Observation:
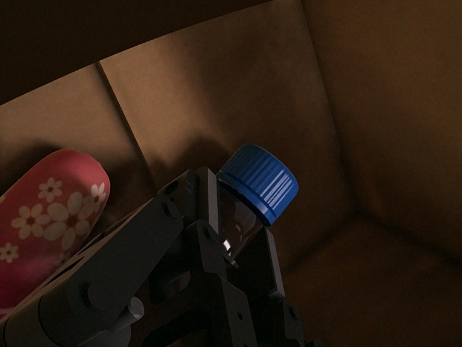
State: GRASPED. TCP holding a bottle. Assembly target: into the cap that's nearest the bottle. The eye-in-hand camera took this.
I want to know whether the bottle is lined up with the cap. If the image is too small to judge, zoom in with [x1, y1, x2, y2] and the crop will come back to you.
[180, 160, 280, 260]
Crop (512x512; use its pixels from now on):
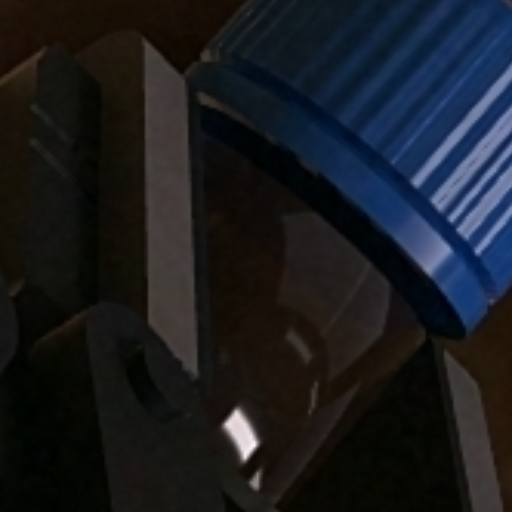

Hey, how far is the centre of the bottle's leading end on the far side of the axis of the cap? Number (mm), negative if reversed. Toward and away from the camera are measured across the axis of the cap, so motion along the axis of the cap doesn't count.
-0.3

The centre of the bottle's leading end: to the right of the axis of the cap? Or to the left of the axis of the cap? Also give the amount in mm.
0.0 mm
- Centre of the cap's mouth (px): (316, 214)
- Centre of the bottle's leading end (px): (299, 234)
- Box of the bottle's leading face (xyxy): [175, 124, 425, 341]
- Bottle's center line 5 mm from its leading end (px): (257, 282)
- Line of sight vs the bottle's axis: 81°
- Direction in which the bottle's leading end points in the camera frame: [0.65, -0.74, 0.20]
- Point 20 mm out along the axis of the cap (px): (147, 411)
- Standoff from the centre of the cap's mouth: 2.1 mm
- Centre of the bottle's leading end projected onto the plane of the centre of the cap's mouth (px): (316, 213)
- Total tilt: 0°
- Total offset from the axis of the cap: 0.3 mm
